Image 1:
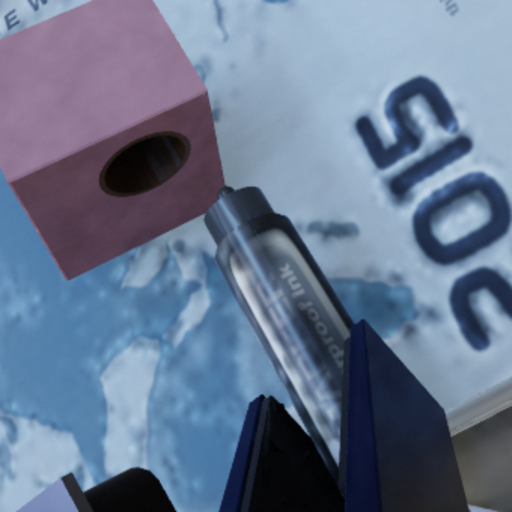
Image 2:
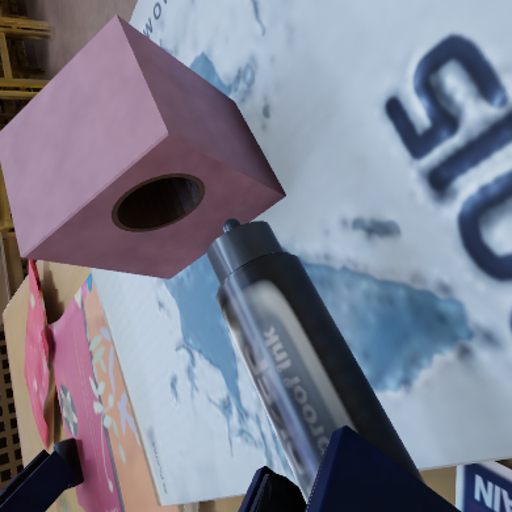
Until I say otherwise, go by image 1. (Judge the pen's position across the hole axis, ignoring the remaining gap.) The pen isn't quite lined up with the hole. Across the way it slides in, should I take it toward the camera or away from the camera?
toward
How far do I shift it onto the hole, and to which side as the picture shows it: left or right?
13.7 mm to the left
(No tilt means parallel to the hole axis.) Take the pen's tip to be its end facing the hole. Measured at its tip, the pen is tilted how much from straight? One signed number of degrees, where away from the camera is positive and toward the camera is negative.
-2°
